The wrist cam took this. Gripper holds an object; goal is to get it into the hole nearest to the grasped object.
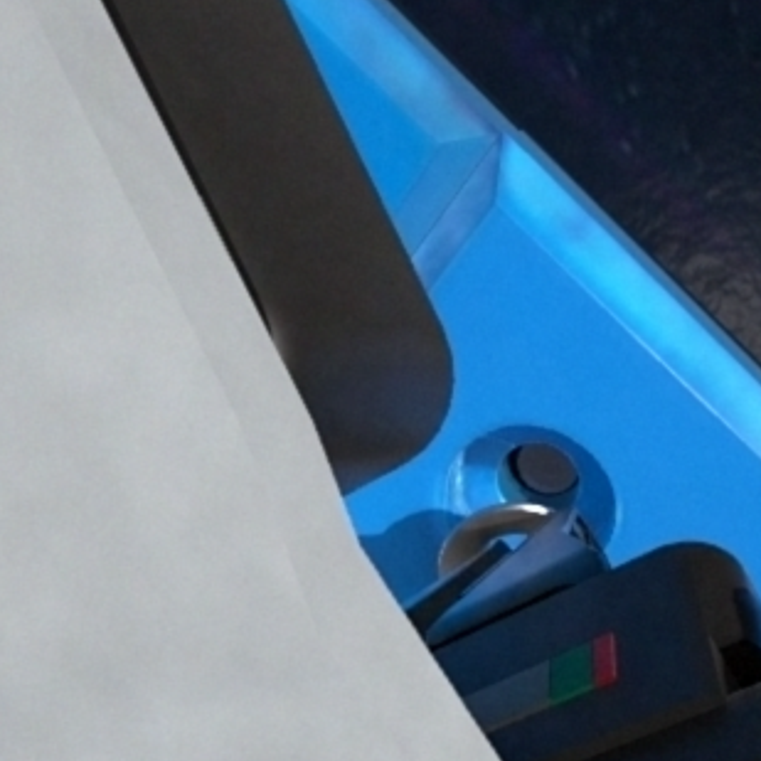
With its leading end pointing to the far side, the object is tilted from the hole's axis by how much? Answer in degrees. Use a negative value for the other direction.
-0.3

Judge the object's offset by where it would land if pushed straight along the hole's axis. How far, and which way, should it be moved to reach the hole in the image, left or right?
0.9 mm left

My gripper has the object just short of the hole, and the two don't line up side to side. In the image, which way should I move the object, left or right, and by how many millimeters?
Left, 0.9 mm

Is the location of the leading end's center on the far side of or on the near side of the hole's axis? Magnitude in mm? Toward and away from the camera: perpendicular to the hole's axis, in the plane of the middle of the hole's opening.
Far side, 1.9 mm

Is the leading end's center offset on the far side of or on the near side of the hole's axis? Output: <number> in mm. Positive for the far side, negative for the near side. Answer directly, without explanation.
+1.9
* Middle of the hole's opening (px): (528, 509)
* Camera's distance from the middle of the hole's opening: 17.6 cm
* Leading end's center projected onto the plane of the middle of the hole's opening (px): (529, 517)
